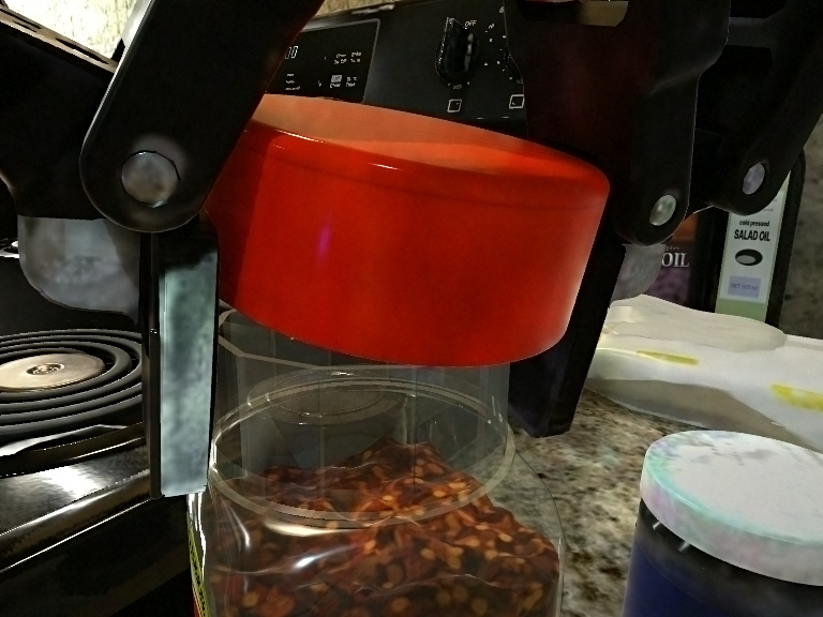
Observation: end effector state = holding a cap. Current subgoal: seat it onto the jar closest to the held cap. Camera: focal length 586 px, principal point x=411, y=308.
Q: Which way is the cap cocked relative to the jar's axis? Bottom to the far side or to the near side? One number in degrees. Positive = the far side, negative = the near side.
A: 10
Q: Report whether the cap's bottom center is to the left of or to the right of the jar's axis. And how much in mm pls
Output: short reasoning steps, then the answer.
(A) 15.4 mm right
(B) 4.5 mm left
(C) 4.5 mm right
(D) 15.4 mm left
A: Bottom at x=390, y=275, jar at x=362, y=320
Gap along the axis ≈ 9.0 mm
Pushed straight on, it lands at x=389, y=330
Its miss has a component of 27.4 px right
Scale that way ≈ 6.05 px/mm
Offset = 27.4 / 6.05 = 4.5 mm
Answer: C
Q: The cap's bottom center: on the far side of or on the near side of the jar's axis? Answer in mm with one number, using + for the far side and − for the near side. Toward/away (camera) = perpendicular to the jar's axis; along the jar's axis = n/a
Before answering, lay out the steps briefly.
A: Bottom at x=390, y=275, jar at x=362, y=320
Gap along the axis ≈ 9.0 mm
Pushed straight on, it lands at x=389, y=330
Its miss has a component of 10.0 px to the near side
Scale that way ≈ 1.6 px/mm
Offset = 10.0 / 1.6 = 6.2 mm
Answer: -6.2
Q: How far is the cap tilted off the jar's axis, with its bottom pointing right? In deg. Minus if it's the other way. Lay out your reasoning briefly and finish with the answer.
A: Bottom at x=390, y=275
20 mm back along its center line: x=413, y=146
If it were straight, that would be at x=391, y=143
The difference has a component of 21.0 px right
At about 6.83 px/mm, that's 21.0 / 6.83 = 3.1 mm
Its rear end leans asin(3.1 / 20) = 9° that way, so its bottom points left
Answer: -9
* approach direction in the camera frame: [-0.02, 0.97, 0.24]
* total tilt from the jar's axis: 14 degrees
